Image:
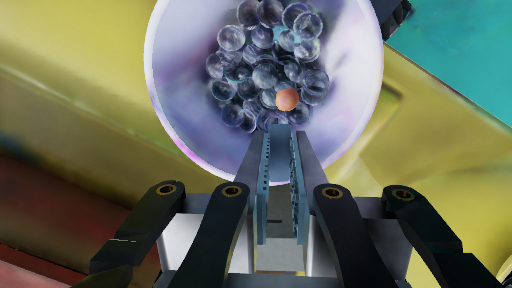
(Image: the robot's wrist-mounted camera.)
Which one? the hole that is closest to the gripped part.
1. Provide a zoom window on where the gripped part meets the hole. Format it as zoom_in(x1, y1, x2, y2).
zoom_in(200, 108, 380, 288)
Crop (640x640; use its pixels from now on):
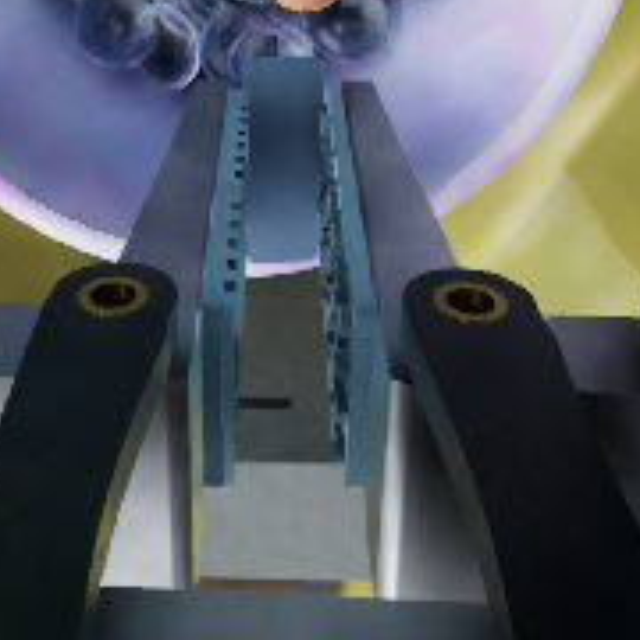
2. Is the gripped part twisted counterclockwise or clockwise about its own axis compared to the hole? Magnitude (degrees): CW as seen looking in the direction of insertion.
6 deg counterclockwise
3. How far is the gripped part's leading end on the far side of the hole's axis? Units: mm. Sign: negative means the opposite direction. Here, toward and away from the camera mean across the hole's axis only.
-7
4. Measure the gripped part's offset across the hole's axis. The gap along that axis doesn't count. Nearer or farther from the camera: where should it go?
farther
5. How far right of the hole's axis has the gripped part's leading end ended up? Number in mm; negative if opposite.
3
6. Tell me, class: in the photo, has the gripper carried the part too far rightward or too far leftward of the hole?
It has carried it too far rightward.
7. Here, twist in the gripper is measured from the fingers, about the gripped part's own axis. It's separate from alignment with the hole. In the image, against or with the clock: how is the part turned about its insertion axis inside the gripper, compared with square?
against the clock
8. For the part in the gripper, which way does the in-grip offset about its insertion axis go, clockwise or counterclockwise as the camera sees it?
counterclockwise
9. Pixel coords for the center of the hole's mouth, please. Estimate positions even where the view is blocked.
(256, 402)
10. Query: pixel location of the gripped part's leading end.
(281, 261)
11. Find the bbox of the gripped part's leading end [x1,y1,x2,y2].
[244, 255, 317, 266]
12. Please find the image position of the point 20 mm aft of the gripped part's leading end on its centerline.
(283, 148)
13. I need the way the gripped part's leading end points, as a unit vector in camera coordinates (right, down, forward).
[0.02, 0.91, 0.42]
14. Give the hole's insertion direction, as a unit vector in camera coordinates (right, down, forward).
[0.00, 0.91, 0.42]
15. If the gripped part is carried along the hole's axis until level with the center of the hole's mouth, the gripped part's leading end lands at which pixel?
(274, 430)
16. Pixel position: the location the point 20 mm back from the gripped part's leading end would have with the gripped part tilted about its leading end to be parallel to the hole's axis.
(285, 148)
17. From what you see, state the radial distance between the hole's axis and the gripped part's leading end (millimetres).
8
